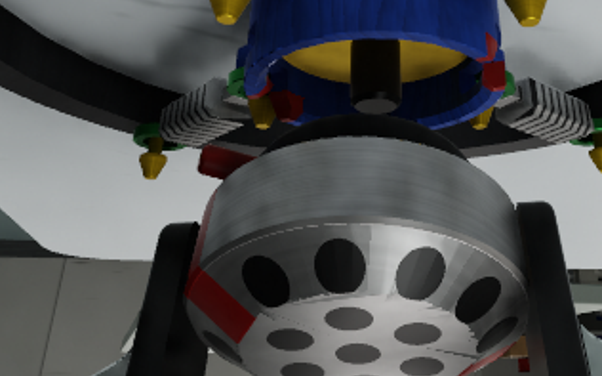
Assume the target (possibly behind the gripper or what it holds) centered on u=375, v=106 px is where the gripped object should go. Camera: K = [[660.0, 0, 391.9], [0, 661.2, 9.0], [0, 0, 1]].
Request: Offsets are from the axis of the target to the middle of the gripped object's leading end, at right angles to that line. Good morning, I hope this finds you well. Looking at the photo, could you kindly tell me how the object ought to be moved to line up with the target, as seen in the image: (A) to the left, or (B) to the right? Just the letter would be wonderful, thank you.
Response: B

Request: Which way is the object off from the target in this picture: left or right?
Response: left

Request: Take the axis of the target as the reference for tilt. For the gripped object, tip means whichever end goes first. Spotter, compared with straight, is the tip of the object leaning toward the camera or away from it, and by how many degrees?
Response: Away from the camera, 21°
